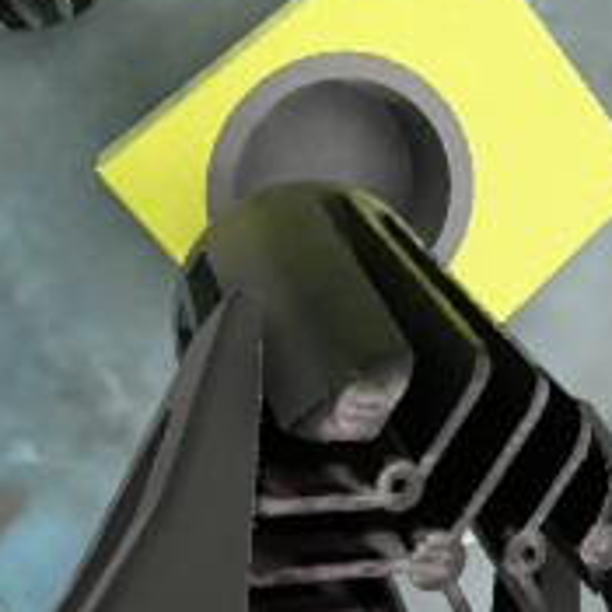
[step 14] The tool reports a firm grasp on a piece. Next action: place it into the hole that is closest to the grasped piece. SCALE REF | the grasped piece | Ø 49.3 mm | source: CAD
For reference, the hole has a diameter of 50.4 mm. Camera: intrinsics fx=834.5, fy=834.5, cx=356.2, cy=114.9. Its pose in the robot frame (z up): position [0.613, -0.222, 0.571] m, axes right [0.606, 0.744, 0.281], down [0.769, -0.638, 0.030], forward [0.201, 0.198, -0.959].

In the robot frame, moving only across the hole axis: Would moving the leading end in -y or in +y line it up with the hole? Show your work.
Move right ≈ 15.4 mm, along [0.63, 0.78, 0.00]
Move down in the image ≈ -18.7 mm, along [0.78, -0.63, 0.00]
y: 15.4 × 0.78 + -18.7 × -0.63 = 23.8 mm
=> +y
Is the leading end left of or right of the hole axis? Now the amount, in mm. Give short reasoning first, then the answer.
Leading end at [304, 307], hole at [346, 190]
Gap along the axis ≈ 25.8 mm
Pushed straight in, it lands at [278, 277]
Its miss has a component of 68.1 px left
Scale that way ≈ 4.41 px/mm
Offset = 68.1 / 4.41 = 15.4 mm
=> Left, 15.4 mm
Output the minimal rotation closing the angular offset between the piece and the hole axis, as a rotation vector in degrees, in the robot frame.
[-5, -3, 0]
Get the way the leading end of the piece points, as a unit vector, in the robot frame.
[-0.05, 0.09, -0.99]
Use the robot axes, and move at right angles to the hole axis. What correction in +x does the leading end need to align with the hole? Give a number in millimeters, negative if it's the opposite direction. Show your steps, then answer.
Move right ≈ 15.4 mm, along [0.63, 0.78, 0.00]
Move down in the image ≈ -18.7 mm, along [0.78, -0.63, 0.00]
x: 15.4 × 0.63 + -18.7 × 0.78 = -4.9 mm
=> -4.9
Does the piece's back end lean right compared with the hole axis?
No
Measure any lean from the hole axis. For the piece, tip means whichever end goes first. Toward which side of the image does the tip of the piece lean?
Right
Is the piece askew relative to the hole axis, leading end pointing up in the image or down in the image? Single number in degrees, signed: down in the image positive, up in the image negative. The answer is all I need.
-6
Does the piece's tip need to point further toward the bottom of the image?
Yes
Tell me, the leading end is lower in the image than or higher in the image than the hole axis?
Lower
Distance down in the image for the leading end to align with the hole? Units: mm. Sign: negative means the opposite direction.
-18.7
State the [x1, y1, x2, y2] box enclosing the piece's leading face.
[171, 180, 427, 431]
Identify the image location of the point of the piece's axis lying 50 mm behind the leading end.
[374, 439]
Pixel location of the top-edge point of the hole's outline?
[346, 77]
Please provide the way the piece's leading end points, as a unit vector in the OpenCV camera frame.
[-0.24, -0.13, 0.96]
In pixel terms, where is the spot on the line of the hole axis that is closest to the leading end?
[382, 205]
